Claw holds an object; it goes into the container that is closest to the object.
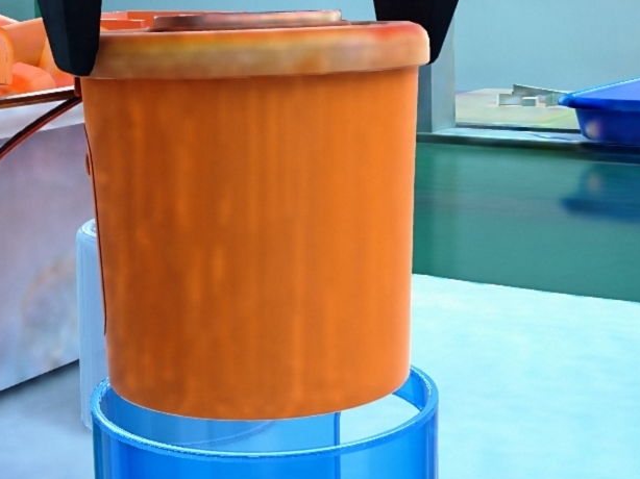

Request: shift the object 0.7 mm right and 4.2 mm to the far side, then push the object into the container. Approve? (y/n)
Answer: No. That move goes the wrong way. Shift the object 0.7 mm right and 4.2 mm to the near side. Then slide it straight in.
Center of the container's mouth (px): [263, 391]
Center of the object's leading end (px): [259, 373]
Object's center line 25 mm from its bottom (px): [254, 223]
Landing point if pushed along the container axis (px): [259, 382]
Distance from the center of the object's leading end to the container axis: 4.3 mm
